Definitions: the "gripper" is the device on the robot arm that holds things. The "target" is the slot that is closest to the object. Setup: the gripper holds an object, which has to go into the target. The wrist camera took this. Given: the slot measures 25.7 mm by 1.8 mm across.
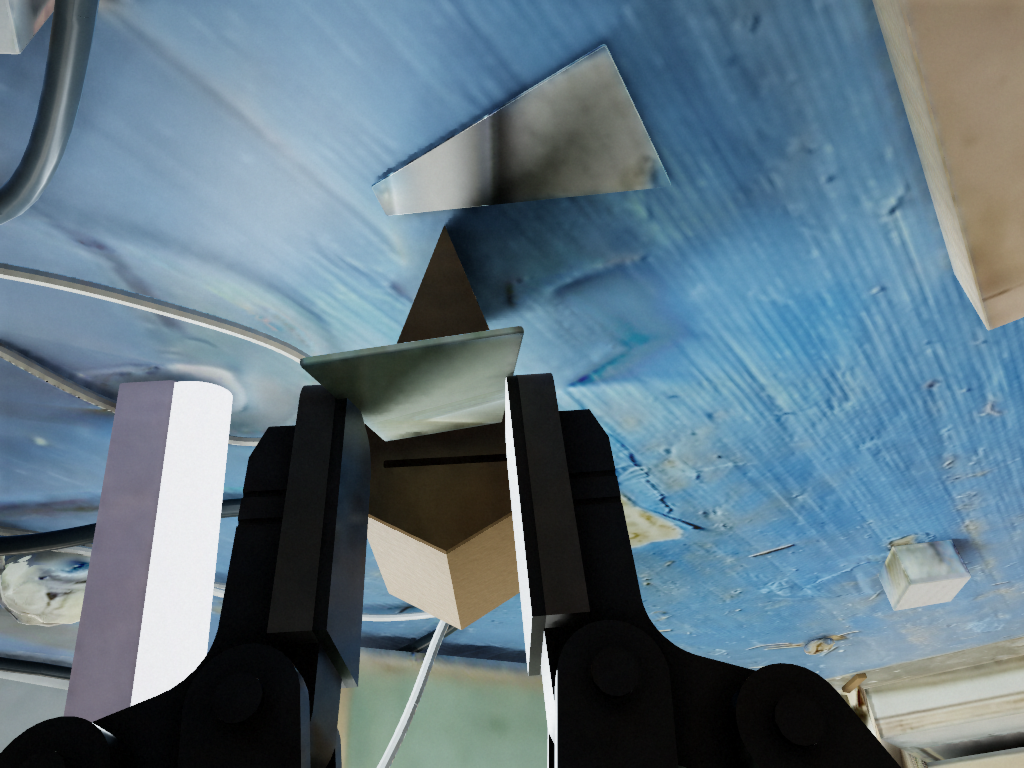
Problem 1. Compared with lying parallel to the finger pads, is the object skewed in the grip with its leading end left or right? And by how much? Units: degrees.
0°

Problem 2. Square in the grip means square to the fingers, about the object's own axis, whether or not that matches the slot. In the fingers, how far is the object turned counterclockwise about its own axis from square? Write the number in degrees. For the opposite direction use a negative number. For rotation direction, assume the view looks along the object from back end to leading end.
6

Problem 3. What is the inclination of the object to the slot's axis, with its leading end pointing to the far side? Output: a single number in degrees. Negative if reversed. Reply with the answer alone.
26

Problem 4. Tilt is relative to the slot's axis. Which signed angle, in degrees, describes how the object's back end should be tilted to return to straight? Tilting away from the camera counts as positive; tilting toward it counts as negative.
+26°

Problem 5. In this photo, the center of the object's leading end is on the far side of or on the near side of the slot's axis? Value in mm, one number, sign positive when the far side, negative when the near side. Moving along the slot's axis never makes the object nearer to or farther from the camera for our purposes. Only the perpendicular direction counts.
4.2

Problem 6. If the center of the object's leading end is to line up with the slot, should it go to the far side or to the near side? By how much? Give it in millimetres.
4.2 mm to the near side

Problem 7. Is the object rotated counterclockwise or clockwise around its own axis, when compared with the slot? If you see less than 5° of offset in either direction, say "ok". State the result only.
counterclockwise

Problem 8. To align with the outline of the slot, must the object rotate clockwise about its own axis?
yes

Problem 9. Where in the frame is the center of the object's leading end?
(443, 430)

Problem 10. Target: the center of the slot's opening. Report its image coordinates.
(445, 460)

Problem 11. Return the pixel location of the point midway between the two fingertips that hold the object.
(434, 451)

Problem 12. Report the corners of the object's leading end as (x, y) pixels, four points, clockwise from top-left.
(385, 436), (499, 418), (500, 423), (386, 441)

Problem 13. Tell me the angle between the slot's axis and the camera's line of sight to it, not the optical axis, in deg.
31

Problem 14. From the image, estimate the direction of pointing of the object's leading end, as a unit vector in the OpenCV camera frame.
[-0.04, 0.20, 0.98]

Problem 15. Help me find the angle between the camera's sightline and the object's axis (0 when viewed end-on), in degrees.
8

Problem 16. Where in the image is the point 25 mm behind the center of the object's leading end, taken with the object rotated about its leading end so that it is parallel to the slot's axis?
(431, 352)

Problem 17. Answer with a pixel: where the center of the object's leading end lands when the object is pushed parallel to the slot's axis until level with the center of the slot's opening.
(445, 443)

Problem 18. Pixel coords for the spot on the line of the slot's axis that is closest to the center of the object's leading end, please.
(443, 447)
